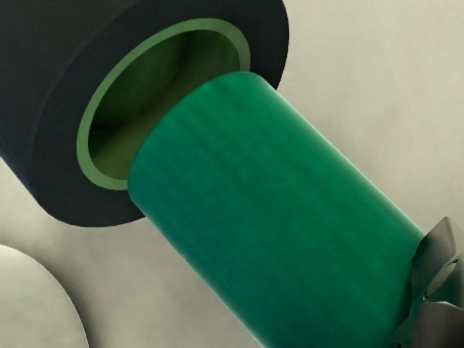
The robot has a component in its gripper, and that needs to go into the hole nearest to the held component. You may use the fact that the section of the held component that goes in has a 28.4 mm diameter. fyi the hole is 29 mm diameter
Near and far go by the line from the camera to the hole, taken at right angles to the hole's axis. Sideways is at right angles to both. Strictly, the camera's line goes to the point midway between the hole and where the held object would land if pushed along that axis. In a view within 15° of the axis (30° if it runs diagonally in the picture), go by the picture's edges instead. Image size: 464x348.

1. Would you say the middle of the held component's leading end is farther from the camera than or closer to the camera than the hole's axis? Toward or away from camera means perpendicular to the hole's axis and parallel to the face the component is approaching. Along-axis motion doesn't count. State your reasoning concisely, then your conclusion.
Leading end at [195, 138], hole at [166, 107]
Gap along the axis ≈ 4.0 mm
Pushed straight in, it lands at [181, 123]
Its miss has a component of 21.9 px farther from the camera
Scale that way ≈ 3.57 px/mm
Offset = 21.9 / 3.57 = 6.1 mm
Answer: farther
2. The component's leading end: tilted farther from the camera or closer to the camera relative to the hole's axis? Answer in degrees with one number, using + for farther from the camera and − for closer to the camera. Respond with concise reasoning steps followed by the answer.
Leading end at [195, 138]
30 mm back along its center line: [323, 271]
If it were straight, that would be at [317, 263]
The difference has a component of 11.0 px farther from the camera
At about 2.93 px/mm, that's 11.0 / 2.93 = 3.8 mm
Its rear end leans asin(3.8 / 30) = 7° that way, so its leading end points closer to the camera
Answer: -7
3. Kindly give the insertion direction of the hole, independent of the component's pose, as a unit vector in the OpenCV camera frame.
[-0.54, -0.60, 0.59]
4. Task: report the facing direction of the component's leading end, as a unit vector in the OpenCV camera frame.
[-0.59, -0.65, 0.49]
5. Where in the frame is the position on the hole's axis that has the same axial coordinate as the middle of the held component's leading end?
[180, 122]
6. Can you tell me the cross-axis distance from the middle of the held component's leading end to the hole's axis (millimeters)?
6.1 mm
